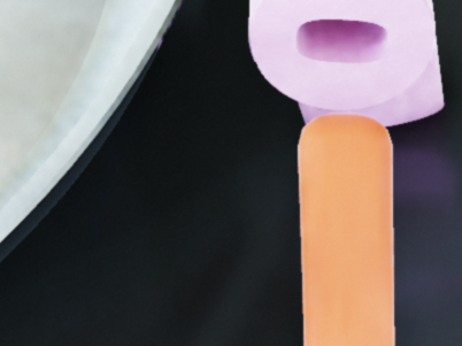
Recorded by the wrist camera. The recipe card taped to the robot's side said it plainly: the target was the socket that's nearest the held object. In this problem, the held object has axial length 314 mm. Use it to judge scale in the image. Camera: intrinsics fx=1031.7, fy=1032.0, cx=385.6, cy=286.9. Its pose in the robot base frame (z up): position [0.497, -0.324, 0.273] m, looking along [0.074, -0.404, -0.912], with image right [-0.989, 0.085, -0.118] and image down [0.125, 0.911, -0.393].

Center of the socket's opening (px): (342, 41)
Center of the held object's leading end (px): (344, 118)
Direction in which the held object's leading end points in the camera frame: [-0.03, -0.95, 0.30]
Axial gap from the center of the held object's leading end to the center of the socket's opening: 2.07 cm
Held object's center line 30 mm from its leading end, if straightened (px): (350, 248)
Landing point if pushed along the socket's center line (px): (341, 42)
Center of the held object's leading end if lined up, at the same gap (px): (346, 117)
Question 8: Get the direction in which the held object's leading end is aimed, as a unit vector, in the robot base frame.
[-0.07, -0.99, 0.10]
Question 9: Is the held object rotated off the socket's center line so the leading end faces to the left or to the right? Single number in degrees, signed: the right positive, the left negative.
1
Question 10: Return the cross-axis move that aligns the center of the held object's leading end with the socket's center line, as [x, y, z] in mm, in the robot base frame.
[-0.3, 0.0, 0.1]
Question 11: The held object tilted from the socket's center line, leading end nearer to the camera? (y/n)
Yes
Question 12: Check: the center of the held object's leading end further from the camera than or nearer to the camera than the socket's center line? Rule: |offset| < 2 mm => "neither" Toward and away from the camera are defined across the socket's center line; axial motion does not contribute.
neither
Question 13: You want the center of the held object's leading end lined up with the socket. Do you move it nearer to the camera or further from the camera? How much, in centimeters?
Nearer, 0.01 cm
